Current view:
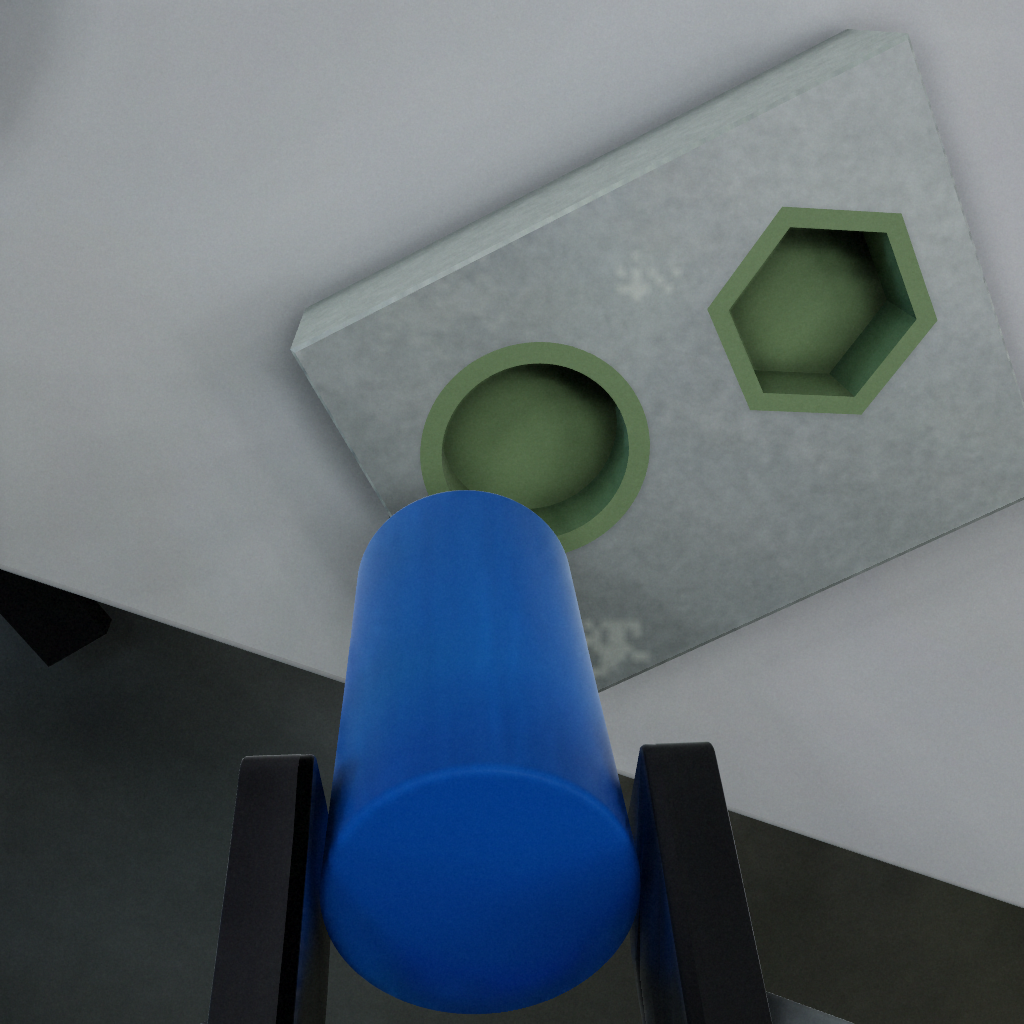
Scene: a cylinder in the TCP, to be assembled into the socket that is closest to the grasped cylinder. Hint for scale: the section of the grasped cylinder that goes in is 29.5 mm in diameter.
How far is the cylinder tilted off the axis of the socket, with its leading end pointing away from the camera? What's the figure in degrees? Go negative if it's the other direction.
-1

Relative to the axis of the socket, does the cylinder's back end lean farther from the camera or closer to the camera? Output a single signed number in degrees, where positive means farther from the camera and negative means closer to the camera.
1

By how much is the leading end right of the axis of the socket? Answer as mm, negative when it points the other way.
-13.5

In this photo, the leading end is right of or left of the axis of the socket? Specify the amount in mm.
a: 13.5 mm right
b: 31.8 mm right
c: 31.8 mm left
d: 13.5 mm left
d

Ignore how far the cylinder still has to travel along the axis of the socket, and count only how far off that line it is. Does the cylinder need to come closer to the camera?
Yes.

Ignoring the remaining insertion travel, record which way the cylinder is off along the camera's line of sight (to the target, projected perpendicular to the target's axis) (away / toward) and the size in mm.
Away, 5.7 mm

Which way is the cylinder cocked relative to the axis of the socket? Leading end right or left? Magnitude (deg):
1° right

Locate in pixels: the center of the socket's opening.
(535, 454)

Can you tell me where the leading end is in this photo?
(464, 585)

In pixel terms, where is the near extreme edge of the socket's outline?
(522, 364)

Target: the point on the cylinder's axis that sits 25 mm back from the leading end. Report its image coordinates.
(468, 686)

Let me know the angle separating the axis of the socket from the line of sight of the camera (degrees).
22

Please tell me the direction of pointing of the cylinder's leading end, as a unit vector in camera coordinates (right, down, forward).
[-0.06, -0.42, 0.91]

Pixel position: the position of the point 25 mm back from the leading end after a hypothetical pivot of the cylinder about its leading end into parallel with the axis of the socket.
(471, 683)

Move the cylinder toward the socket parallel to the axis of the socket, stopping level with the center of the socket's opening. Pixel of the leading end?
(457, 500)
